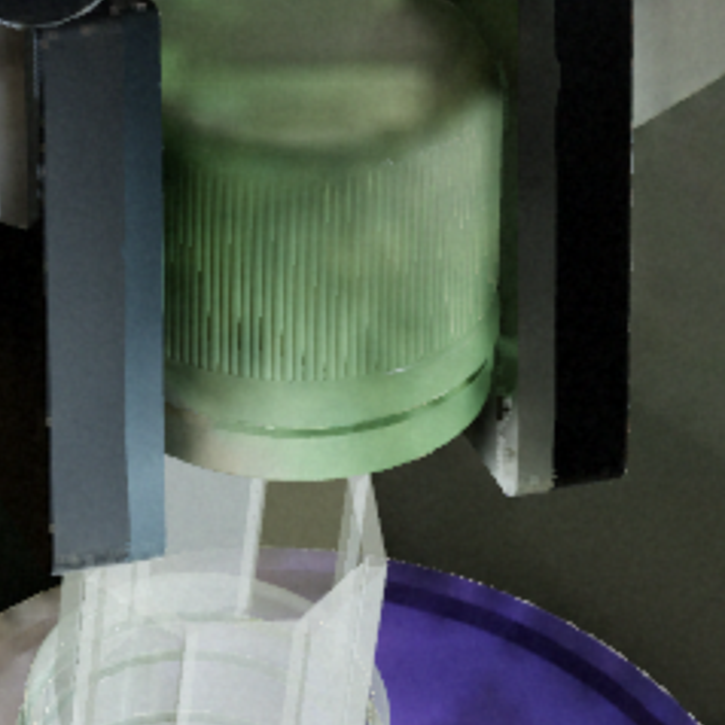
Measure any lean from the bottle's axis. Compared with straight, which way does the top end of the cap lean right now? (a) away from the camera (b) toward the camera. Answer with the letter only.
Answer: a
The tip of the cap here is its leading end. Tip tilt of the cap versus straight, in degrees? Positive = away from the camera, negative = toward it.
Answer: -13.7°
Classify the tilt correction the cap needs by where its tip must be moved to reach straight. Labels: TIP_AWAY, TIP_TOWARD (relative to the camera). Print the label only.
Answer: TIP_AWAY
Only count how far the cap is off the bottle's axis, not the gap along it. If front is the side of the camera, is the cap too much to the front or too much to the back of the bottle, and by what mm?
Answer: Too much to the back, 2 mm.
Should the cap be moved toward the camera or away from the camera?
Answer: toward the camera
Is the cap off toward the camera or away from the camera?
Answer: away from the camera
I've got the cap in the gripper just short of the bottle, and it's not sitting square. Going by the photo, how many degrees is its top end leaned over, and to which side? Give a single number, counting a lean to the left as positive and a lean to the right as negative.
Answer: 5.2°
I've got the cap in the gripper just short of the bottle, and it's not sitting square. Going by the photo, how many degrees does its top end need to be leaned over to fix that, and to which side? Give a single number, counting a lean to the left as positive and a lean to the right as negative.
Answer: -5.2°
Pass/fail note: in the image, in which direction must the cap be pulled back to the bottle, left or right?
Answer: Left
